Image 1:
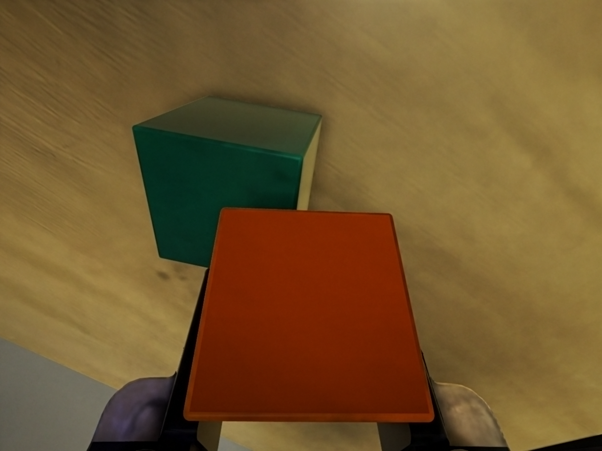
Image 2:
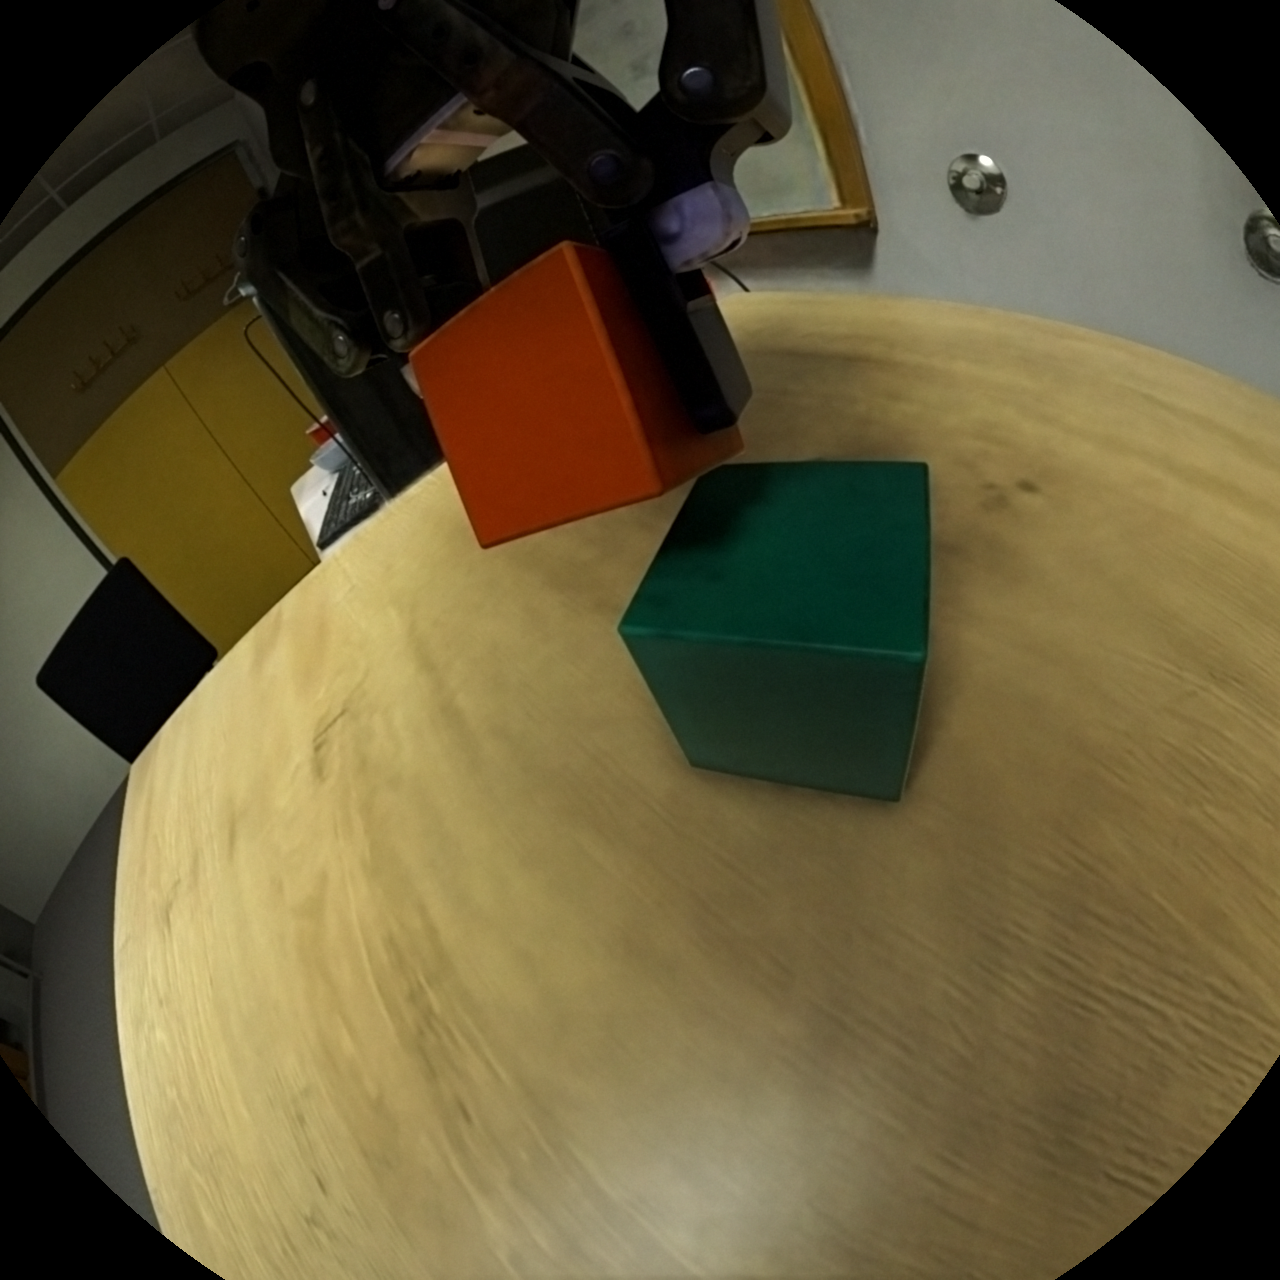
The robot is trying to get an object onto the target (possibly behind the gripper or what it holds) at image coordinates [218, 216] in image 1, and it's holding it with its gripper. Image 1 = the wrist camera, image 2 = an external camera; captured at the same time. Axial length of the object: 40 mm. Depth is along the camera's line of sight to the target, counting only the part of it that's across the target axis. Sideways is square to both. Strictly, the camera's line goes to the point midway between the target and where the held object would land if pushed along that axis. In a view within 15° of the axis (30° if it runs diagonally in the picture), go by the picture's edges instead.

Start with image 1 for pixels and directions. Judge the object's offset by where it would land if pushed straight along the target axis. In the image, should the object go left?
Yes
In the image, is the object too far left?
No
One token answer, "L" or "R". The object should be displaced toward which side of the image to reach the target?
L
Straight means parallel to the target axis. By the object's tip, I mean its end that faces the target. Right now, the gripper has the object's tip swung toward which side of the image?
Left
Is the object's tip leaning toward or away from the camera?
It's leaning toward the camera.
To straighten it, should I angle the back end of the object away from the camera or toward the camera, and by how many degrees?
Toward the camera, 18 degrees
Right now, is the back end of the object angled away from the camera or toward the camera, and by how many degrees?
Away from the camera, 18 degrees
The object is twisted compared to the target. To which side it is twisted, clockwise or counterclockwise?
Counterclockwise
